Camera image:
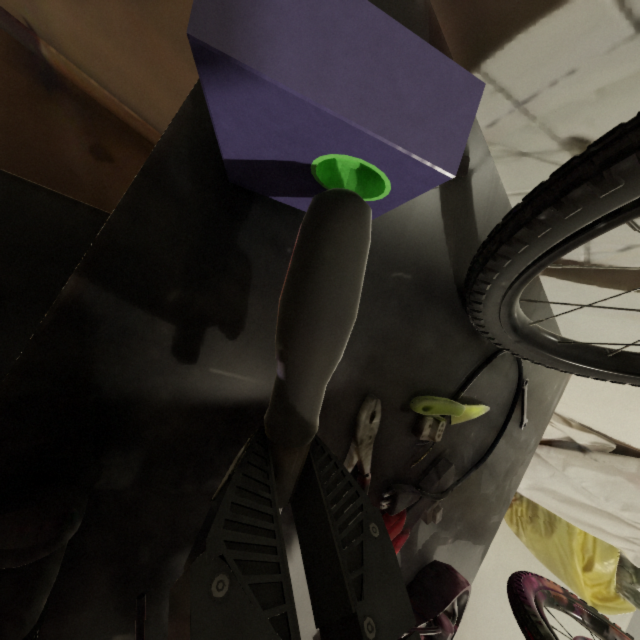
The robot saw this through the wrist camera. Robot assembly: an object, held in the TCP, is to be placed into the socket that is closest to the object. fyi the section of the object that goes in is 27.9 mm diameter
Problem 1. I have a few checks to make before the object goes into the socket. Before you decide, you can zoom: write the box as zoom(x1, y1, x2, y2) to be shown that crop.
zoom(180, 100, 570, 490)
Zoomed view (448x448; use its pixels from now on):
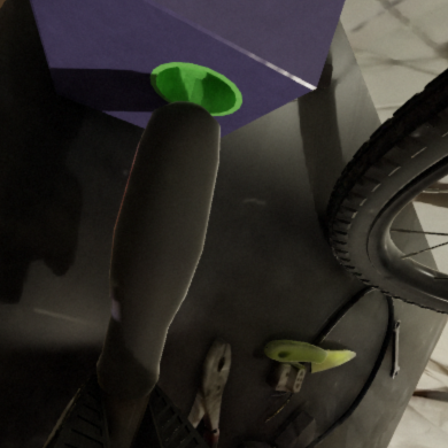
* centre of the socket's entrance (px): (195, 93)
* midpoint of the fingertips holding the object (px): (108, 393)
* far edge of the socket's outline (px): (190, 110)
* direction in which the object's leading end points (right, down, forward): [0.26, -0.96, -0.09]
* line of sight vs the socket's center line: 65 degrees
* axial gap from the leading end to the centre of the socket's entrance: 5.0 mm
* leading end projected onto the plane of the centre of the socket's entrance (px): (194, 95)

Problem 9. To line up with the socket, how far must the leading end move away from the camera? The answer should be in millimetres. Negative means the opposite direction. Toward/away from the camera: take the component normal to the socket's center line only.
-2.2

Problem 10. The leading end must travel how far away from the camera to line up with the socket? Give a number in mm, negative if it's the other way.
-2.2

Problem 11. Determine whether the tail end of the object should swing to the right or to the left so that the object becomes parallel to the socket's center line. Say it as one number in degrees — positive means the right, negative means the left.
-1
